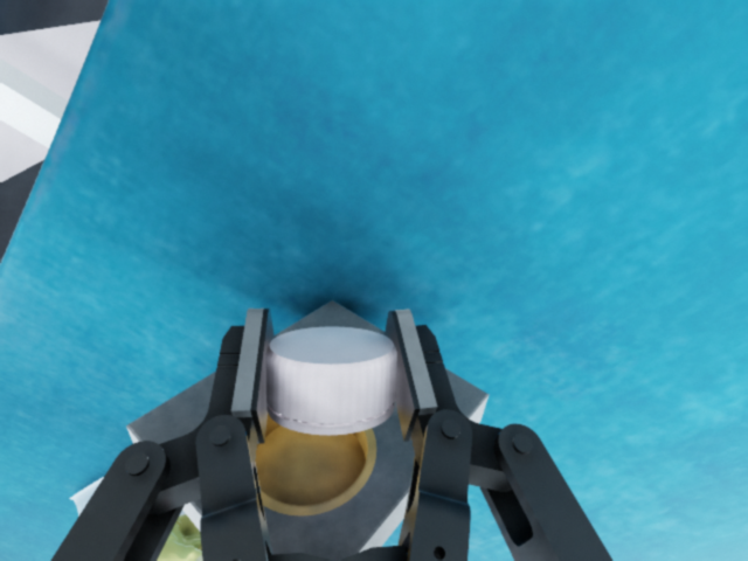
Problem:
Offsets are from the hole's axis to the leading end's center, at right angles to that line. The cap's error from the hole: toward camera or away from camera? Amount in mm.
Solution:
Toward camera, 11.7 mm.
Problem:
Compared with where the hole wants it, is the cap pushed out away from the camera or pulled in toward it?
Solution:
Pulled in
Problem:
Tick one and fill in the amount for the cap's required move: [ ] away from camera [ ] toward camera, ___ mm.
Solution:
Away from camera, 11.7 mm
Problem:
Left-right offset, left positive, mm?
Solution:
-8.5 mm
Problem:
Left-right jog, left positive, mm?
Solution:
8.5 mm
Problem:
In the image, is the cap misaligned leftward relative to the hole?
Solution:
No
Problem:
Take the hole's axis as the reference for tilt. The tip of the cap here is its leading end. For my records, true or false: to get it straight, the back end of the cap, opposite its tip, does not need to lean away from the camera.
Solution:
True
